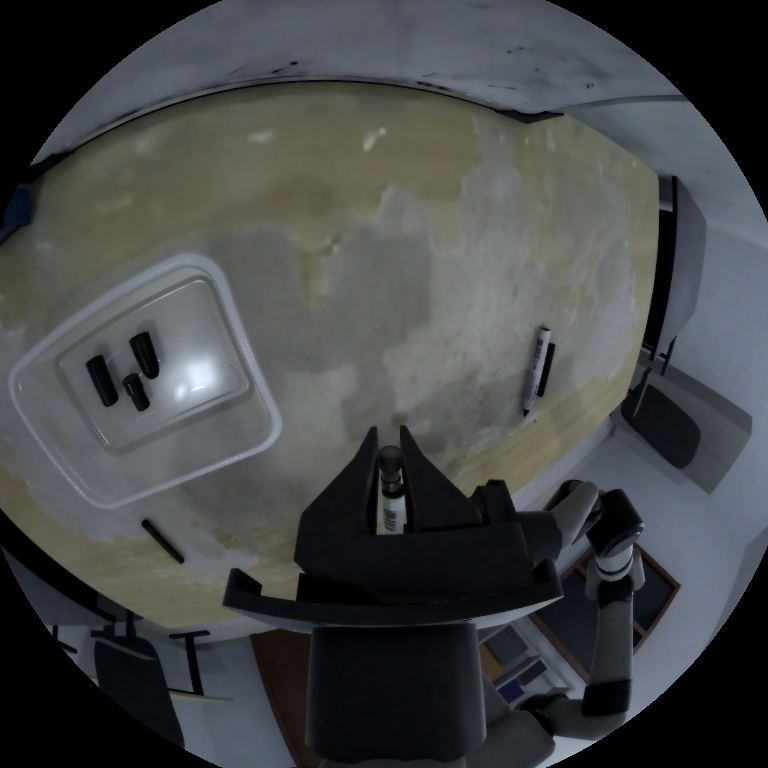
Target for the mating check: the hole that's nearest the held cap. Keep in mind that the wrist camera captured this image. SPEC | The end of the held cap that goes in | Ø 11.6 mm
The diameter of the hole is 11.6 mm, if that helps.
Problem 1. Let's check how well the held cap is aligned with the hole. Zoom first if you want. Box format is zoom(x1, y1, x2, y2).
zoom(350, 440, 450, 540)
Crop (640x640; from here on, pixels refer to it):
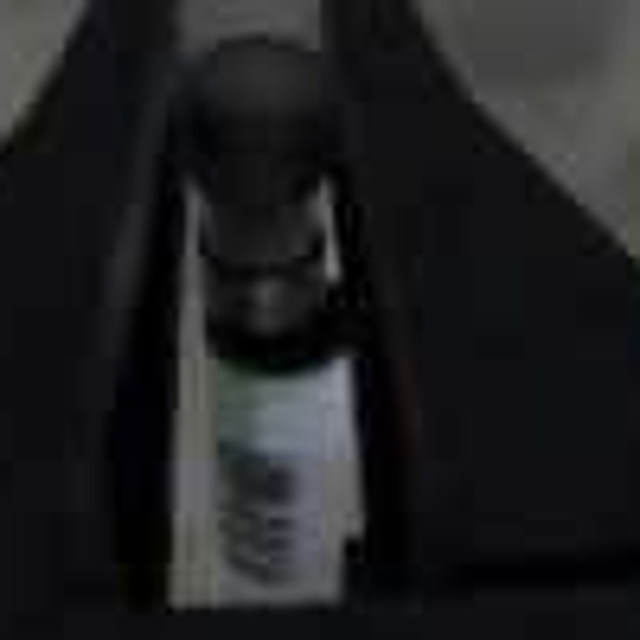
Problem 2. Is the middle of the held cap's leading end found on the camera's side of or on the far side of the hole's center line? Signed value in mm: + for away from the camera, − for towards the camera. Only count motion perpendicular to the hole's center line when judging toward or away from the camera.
-0.4
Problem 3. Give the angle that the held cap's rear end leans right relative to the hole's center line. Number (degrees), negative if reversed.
-1
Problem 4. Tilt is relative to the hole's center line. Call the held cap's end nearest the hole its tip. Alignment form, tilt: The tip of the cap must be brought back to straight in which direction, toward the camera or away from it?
The tip must be brought back 9° away from the camera.
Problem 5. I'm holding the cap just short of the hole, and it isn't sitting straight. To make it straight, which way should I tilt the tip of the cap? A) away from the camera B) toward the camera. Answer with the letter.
A
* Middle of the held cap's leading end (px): (262,289)
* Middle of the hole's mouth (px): (279,318)
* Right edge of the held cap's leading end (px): (326,288)
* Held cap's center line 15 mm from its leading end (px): (258,161)
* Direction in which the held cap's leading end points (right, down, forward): [0.03, 0.93, 0.36]
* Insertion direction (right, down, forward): [0.02, 0.87, 0.50]
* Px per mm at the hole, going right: 10.7
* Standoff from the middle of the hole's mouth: 4.7 mm
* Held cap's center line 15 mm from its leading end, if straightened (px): (261,178)
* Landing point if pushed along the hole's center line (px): (262,321)
